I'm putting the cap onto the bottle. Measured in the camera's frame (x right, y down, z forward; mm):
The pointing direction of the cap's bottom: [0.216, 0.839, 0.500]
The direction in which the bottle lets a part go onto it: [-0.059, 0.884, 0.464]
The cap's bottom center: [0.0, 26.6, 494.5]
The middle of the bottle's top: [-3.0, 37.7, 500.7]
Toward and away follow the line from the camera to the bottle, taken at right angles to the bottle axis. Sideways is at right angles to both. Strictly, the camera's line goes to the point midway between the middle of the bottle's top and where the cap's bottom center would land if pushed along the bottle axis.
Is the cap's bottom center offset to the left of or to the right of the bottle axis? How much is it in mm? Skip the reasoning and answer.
2.2 mm right
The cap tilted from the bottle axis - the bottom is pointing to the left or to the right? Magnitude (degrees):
16° right
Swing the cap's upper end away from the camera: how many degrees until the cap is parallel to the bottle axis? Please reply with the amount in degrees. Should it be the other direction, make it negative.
4
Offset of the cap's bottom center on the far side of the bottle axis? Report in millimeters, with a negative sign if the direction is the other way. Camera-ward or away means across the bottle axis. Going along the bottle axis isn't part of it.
-0.2
